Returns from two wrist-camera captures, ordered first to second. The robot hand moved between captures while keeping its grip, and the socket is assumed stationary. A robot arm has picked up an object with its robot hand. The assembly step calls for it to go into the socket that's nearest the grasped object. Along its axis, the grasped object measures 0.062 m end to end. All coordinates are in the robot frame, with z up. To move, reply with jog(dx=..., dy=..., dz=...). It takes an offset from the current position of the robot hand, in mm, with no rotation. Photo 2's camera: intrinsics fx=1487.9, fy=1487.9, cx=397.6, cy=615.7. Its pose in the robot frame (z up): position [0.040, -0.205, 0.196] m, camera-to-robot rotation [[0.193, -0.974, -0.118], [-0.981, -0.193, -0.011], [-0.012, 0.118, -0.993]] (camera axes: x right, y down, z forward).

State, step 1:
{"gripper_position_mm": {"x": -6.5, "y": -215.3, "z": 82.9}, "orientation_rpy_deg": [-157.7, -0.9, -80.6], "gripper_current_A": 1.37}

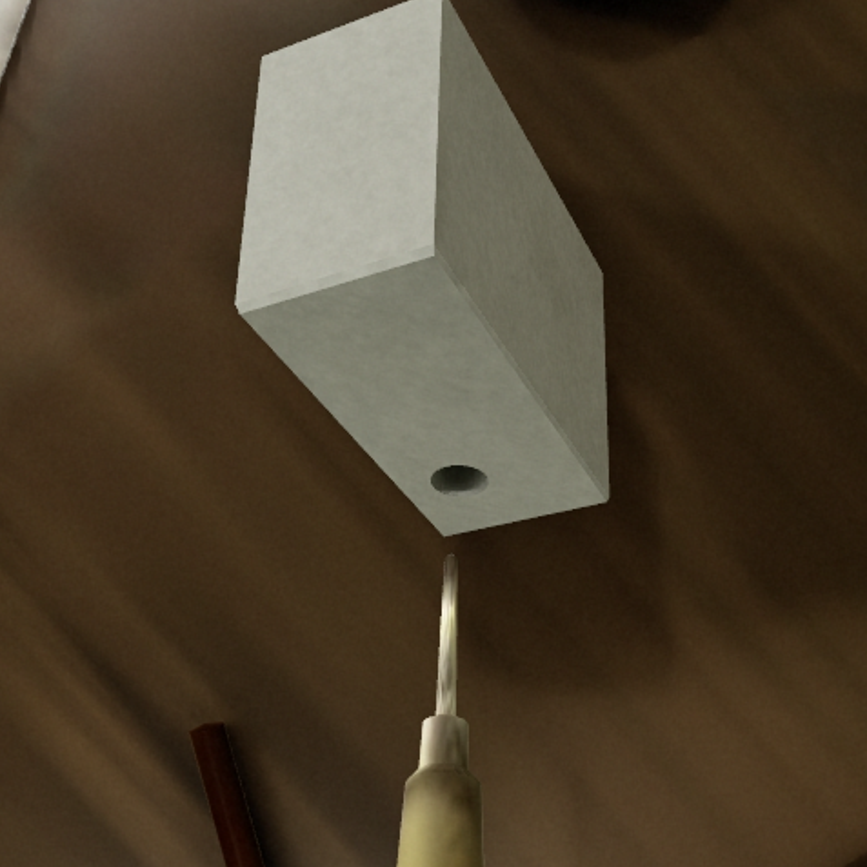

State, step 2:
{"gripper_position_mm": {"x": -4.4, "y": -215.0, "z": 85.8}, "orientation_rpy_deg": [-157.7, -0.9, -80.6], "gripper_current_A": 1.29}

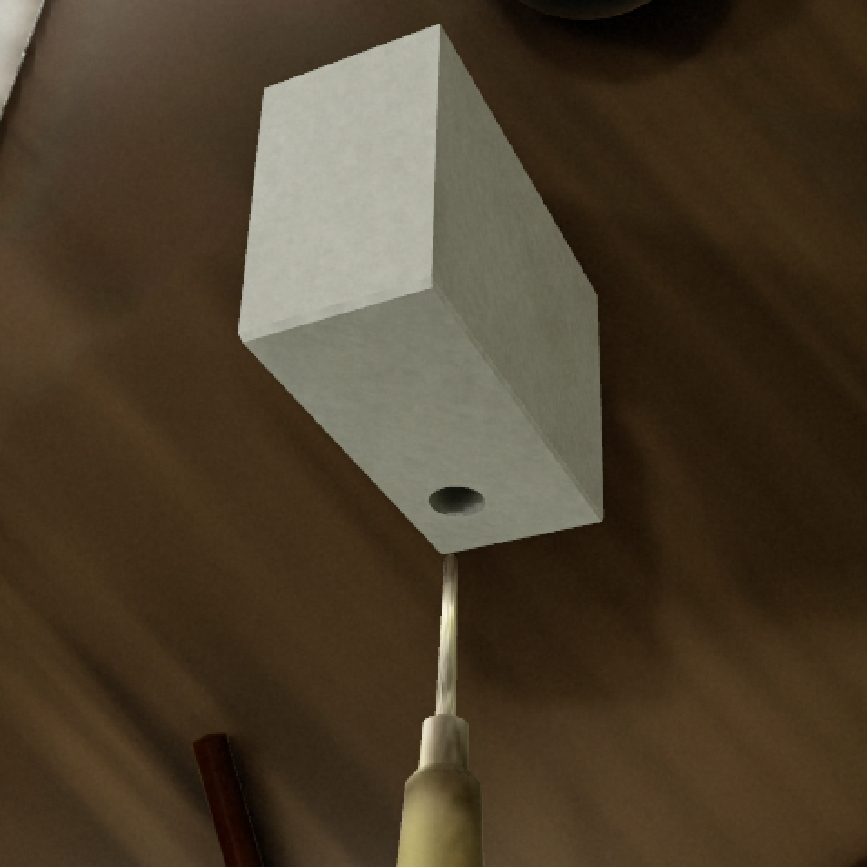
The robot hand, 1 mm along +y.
jog(dx=0.0, dy=1.0, dz=0.0)
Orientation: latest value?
[-157.7, -0.9, -80.6]
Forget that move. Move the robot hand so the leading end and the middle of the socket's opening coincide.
jog(dx=4.3, dy=0.1, dz=-9.4)
